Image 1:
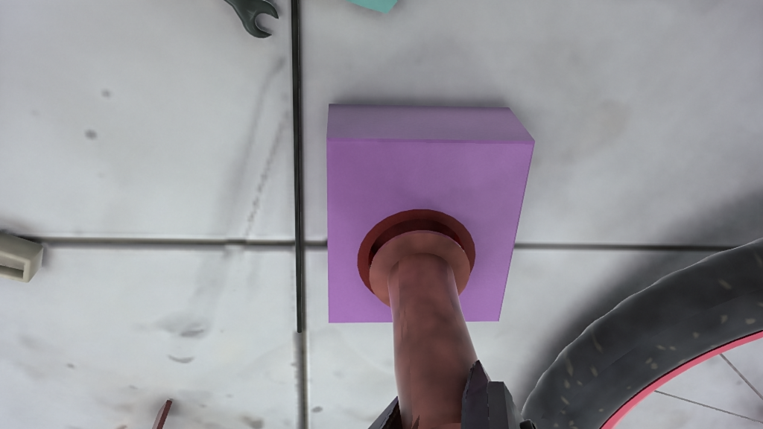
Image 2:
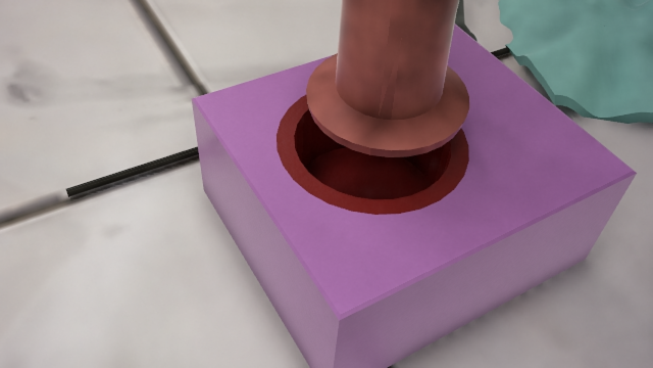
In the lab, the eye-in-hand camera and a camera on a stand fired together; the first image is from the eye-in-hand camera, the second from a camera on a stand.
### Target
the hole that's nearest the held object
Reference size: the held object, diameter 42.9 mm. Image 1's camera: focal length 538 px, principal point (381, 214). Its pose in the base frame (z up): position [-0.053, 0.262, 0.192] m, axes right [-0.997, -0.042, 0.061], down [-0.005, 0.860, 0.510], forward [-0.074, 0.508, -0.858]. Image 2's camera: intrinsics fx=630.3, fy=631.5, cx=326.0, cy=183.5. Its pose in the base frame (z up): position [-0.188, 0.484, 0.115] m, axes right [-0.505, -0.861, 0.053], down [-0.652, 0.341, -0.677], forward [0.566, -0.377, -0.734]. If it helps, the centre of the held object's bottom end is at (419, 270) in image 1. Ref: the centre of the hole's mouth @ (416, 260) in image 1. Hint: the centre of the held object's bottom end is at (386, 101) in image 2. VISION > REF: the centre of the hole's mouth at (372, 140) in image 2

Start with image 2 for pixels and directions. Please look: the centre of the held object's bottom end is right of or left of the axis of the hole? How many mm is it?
Right, 2.1 mm

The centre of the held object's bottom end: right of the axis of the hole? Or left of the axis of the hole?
Right

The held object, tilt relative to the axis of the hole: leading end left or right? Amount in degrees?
Right, 1 degree

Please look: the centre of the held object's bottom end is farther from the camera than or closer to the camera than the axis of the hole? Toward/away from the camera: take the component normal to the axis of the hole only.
Farther

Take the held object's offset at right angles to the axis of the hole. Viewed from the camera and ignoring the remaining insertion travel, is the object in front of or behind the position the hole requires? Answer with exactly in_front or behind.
behind
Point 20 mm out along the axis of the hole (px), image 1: (422, 288)
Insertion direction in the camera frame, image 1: [-0.06, -0.51, 0.86]
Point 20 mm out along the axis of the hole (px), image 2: (381, 83)
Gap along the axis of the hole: 12.3 mm
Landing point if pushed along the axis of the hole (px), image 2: (381, 135)
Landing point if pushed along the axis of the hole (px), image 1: (415, 254)

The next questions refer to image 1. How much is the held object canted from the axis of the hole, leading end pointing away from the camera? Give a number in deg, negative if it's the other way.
-1

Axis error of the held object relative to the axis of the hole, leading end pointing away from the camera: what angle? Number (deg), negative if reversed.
-1
